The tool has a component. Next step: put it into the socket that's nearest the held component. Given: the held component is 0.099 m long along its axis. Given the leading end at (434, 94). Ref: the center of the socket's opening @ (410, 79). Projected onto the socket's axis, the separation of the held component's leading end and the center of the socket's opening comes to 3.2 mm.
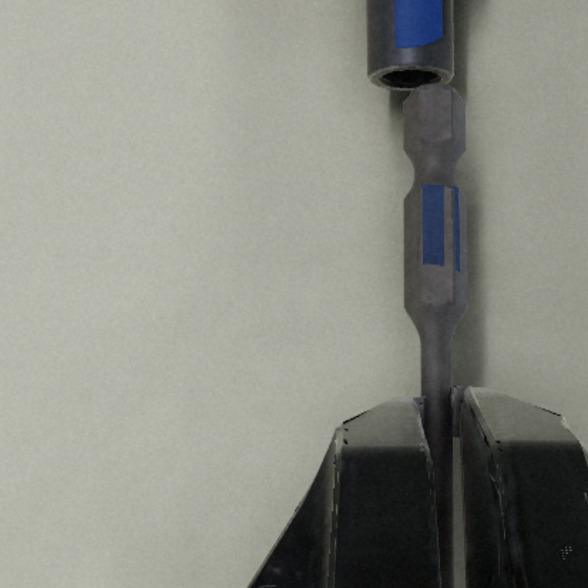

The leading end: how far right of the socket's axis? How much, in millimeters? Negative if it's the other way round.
2.7
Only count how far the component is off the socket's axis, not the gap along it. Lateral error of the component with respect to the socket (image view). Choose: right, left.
Right
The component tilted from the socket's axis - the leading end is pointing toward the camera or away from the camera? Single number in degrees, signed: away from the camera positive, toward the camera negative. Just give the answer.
13.4
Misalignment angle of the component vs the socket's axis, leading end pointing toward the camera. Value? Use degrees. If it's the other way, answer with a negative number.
-13.4
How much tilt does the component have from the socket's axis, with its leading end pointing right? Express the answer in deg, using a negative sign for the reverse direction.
0.3
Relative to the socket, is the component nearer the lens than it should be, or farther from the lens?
Nearer
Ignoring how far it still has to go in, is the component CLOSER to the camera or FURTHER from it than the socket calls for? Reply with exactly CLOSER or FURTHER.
CLOSER
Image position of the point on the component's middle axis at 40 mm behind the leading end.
(436, 439)
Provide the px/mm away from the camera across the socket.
2.4
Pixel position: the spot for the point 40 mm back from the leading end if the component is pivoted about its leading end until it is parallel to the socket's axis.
(438, 442)
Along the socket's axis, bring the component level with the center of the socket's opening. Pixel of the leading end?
(434, 66)
